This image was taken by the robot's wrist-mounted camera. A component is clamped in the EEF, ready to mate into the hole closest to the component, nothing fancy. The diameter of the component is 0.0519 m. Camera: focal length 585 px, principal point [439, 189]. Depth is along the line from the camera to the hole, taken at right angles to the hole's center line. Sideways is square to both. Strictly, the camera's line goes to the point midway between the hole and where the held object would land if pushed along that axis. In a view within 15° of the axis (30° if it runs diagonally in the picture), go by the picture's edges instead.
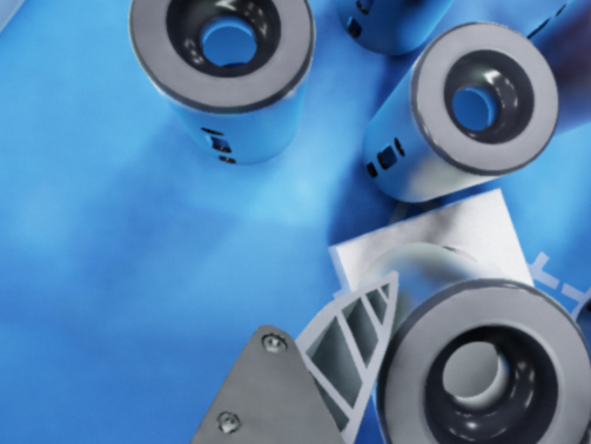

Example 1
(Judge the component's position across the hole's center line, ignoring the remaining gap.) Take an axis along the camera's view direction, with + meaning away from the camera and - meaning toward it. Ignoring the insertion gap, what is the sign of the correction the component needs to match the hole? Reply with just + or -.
+

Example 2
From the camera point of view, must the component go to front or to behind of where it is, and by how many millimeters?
To behind, 18.7 mm

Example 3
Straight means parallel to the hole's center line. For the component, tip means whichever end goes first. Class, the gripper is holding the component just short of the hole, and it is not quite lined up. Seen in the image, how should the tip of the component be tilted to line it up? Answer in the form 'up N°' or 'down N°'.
down 6°

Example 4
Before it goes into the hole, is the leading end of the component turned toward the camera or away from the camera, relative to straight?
away

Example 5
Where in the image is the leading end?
[417, 305]

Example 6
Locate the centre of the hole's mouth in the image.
[454, 309]

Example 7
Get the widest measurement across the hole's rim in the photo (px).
130 px

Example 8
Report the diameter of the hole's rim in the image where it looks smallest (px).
121 px

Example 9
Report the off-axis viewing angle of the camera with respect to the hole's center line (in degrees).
18°

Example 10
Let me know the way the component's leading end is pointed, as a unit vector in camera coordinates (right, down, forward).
[-0.19, 0.01, 0.98]

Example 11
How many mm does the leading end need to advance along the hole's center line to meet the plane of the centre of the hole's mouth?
8.4 mm

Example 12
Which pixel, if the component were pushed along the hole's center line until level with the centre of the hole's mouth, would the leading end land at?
[412, 303]
